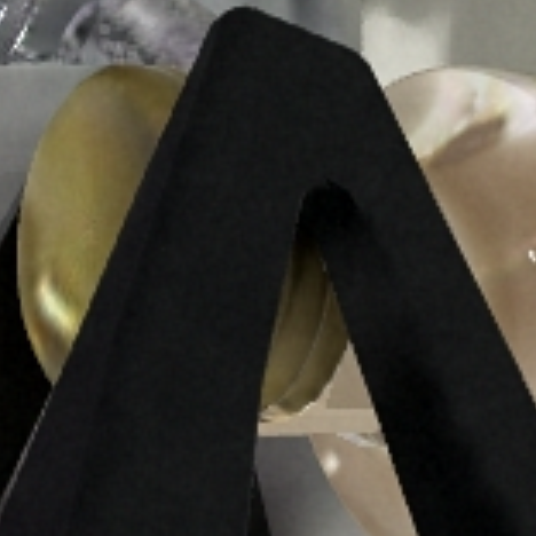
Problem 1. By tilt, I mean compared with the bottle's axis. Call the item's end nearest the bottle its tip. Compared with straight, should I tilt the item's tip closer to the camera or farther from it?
Farther from the camera.
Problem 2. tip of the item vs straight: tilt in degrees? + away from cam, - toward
-4.6°
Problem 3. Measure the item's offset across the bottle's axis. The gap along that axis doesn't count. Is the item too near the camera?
Yes
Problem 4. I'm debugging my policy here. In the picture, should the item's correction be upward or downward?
Downward
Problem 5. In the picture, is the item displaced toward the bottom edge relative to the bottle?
No
